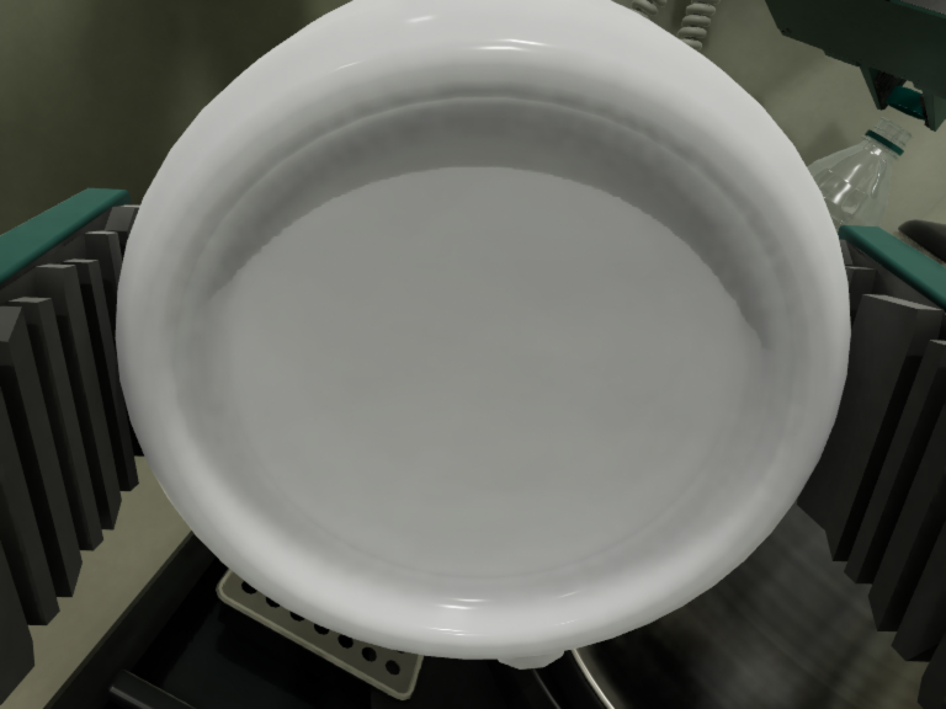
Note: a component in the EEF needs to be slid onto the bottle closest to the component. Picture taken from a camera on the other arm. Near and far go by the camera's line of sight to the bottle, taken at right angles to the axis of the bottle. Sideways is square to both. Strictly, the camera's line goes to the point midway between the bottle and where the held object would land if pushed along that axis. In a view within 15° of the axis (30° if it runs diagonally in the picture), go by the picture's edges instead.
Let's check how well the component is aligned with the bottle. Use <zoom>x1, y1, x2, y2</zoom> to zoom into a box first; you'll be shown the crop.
<zoom>816, 50, 946, 180</zoom>
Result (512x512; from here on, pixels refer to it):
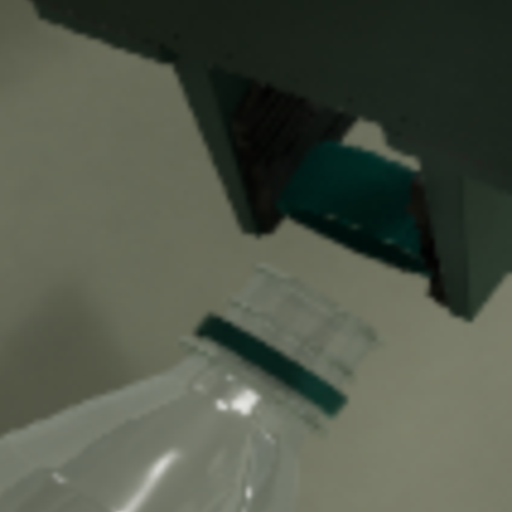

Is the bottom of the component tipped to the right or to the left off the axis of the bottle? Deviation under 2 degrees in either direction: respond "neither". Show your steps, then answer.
Bottom at (358,240)
10 mm back along its center line: (391,187)
If it were straight, that would be at (398,190)
The difference has a component of 6.8 px to the left
At about 5.73 px/mm, that's 6.8 / 5.73 = 1.2 mm
Its back end leans asin(1.2 / 10) = 7° that way, so its bottom points to the right
Final answer: right

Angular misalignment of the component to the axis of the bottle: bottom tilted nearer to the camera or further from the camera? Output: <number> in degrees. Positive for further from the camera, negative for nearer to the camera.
-2

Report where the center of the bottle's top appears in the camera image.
(321,301)

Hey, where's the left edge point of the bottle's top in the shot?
(254,260)

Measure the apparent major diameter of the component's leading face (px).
184 px

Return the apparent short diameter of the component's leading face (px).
25 px

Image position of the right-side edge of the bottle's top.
(389,343)

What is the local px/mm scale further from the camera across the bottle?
0.4

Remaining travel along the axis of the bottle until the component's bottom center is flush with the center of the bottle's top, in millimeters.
11.1 mm

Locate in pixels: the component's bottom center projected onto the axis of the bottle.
(365,247)

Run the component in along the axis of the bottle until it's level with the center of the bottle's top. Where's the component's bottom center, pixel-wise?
(314,295)

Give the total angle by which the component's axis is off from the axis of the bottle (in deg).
7 degrees
